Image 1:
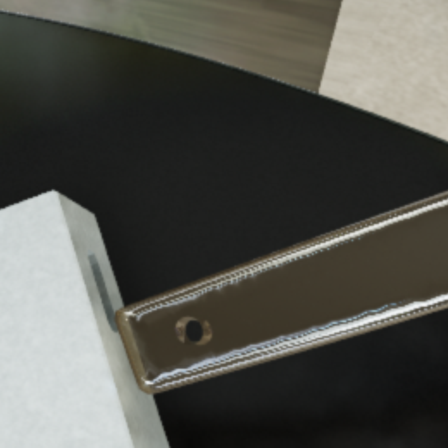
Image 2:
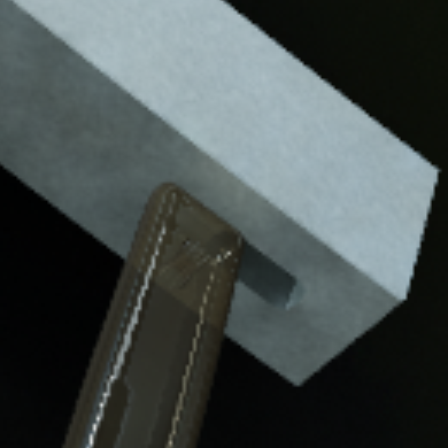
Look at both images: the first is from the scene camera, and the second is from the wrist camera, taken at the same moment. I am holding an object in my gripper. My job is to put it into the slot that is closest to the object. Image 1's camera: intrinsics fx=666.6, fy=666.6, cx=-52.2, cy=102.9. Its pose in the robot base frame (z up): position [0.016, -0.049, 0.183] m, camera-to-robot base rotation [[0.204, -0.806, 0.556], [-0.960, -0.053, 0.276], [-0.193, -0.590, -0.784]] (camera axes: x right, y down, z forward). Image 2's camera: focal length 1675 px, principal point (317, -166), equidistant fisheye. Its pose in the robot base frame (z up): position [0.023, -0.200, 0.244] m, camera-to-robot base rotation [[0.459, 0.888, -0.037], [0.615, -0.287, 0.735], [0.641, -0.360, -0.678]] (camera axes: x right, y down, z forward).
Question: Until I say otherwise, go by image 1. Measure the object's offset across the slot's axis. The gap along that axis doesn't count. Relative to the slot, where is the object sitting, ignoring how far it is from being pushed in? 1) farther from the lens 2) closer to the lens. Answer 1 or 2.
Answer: 2

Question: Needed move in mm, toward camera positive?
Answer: -5.0 mm

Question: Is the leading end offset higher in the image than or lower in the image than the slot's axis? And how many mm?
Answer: 12.4 mm lower

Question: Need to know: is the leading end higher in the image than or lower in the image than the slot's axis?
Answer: lower

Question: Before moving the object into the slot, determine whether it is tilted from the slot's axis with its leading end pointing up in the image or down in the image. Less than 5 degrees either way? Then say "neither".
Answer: neither

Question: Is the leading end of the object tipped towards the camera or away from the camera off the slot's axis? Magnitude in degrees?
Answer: 7 degrees away

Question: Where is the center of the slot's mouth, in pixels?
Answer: (102, 290)

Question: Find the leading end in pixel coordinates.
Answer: (127, 352)

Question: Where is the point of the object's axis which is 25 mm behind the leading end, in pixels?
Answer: (255, 309)

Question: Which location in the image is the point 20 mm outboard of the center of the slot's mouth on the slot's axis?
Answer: (199, 260)

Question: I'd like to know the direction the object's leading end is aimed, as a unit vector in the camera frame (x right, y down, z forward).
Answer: [-0.78, 0.46, 0.43]

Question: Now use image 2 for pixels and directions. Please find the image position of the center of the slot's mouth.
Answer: (254, 270)

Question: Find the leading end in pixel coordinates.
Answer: (198, 214)

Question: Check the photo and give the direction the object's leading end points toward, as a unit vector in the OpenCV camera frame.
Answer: [0.09, -0.34, 0.94]

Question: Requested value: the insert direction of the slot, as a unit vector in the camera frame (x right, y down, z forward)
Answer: [0.21, -0.40, 0.89]

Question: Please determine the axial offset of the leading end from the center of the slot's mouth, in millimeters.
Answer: 1.9

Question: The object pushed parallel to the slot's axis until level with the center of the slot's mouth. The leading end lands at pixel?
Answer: (201, 207)

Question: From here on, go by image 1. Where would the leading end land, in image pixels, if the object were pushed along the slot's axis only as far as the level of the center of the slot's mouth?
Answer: (118, 355)
